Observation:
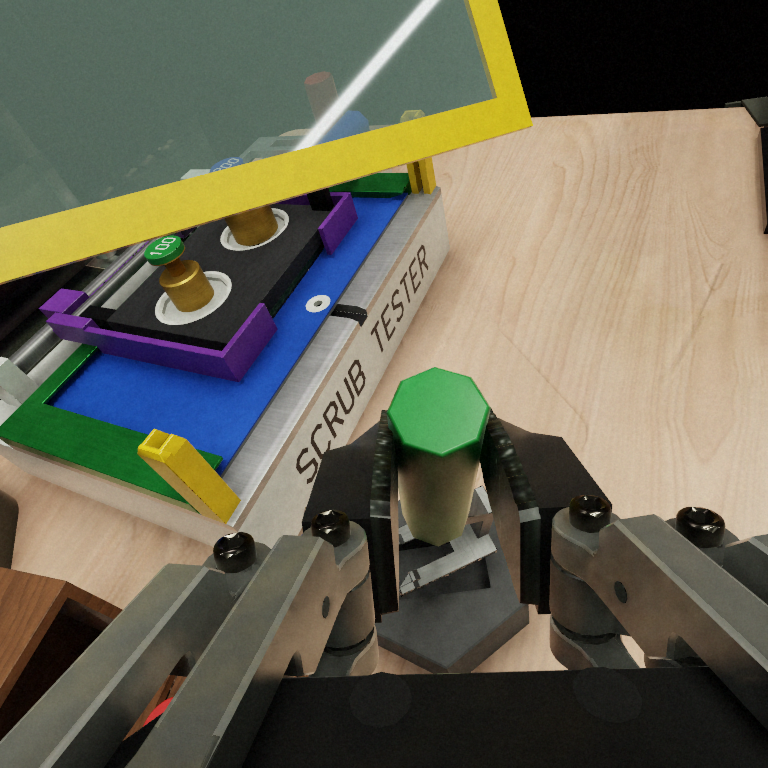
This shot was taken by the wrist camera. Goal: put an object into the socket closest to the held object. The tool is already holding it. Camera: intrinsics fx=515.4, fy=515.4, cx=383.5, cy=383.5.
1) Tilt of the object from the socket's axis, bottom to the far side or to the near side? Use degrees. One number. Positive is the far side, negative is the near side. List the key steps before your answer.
Bottom at [436, 545]
50 mm back along its center line: [437, 506]
If it were straight, that would be at [413, 482]
The difference has a component of 28.6 px to the near side
At about 2.78 px/mm, that's 28.6 / 2.78 = 10.3 mm
Its top leans asin(10.3 / 50) = 12° that way, so its bottom points to the far side
So: +12
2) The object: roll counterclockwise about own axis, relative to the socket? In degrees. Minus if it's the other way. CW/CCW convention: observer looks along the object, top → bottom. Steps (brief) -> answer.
Across its bottom, its midline runs from [388, 567] to [482, 524]
Matched to the socket, that would run from [384, 550] to [487, 540]
So it's rolled about 19° counterclockwise
So: +19
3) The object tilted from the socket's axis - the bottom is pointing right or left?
Left
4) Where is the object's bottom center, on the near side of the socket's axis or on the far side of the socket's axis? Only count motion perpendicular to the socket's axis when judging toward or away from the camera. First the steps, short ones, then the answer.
Bottom at [436, 545], socket at [434, 563]
Gap along the axis ≈ 18.0 mm
Pushed straight in, it lands at [442, 563]
Its miss has a component of 2.7 px to the near side
Scale that way ≈ 2.32 px/mm
Offset = 2.7 / 2.32 = 1.2 mm
So: Near side
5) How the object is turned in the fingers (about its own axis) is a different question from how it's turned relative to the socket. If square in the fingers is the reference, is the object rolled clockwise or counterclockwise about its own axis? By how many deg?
22 degrees counterclockwise
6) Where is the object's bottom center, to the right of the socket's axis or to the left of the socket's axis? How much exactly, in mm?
3.3 mm right
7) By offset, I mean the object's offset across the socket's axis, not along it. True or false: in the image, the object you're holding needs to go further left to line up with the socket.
True
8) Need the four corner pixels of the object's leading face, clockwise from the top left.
[376, 539], [467, 497], [497, 552], [401, 597]
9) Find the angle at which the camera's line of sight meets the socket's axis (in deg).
23
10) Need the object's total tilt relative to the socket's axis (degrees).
13
